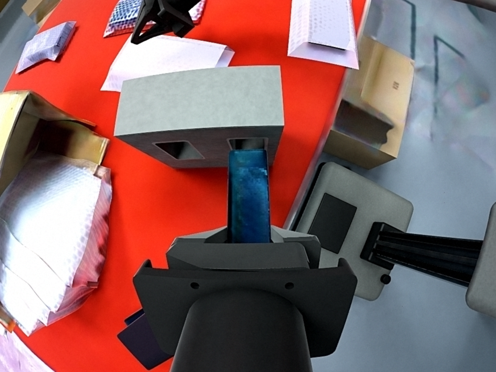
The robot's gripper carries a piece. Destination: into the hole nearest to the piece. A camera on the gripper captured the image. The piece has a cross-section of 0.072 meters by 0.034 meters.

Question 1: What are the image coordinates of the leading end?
[249, 165]
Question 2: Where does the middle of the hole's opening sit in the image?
[248, 149]
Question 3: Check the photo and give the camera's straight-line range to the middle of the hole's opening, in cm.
25.6 cm
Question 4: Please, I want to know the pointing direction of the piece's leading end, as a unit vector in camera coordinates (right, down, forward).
[-0.01, -0.93, 0.36]
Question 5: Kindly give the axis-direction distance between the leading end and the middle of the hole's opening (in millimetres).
20.6
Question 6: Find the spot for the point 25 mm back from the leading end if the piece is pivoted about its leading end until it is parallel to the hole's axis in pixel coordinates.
[249, 190]
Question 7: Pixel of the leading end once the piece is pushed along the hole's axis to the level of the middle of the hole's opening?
[249, 145]
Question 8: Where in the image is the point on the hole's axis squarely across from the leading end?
[249, 168]
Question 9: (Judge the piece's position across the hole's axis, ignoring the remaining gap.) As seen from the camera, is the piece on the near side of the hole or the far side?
near
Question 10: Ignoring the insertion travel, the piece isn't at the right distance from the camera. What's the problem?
It's too close to the camera.
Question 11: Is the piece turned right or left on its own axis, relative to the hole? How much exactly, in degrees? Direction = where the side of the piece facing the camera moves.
0°
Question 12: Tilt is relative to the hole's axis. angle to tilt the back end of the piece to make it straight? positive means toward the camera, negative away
-15°
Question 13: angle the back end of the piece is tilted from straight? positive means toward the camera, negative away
+15°
